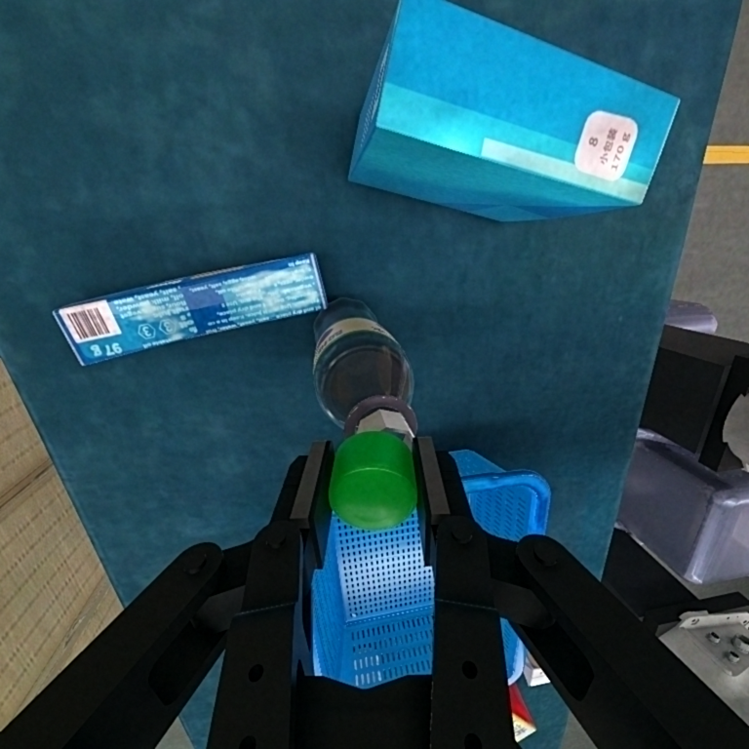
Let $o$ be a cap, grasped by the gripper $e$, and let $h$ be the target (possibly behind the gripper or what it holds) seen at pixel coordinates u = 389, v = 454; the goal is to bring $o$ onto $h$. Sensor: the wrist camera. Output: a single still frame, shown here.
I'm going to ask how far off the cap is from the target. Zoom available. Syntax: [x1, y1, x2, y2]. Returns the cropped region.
[310, 380, 460, 530]
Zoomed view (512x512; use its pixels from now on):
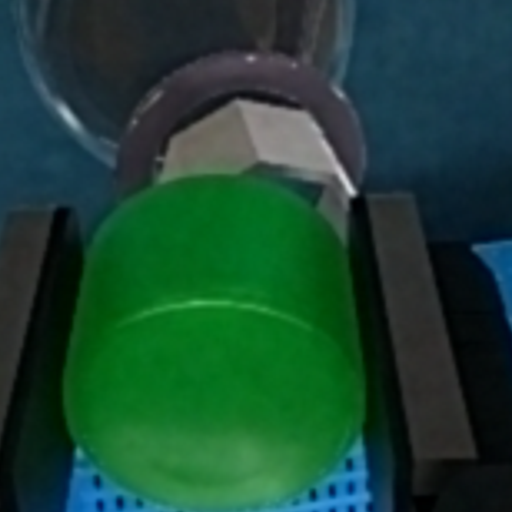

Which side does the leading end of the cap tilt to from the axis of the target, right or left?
Right

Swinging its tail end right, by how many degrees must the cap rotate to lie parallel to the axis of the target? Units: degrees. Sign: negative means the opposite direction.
11

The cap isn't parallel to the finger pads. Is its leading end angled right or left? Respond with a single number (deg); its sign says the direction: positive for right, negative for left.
0

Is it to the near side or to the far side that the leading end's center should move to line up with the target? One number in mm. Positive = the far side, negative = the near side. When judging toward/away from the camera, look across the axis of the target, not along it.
2.0

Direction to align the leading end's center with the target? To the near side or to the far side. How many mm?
2.0 mm to the far side

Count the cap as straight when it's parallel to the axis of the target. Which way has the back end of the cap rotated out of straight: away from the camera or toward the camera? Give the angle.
Away from the camera, 2°

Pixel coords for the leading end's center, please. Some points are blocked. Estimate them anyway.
(217, 286)

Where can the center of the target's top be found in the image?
(271, 254)

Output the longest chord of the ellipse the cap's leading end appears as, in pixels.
269

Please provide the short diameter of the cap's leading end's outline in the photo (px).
214

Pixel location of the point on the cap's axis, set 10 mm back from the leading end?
(215, 349)

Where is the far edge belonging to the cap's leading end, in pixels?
(250, 386)

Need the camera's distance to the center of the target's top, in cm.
14.3 cm

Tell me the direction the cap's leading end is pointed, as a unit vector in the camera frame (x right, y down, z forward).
[0.02, -0.43, 0.90]

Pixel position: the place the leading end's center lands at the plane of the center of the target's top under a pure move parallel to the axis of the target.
(210, 258)
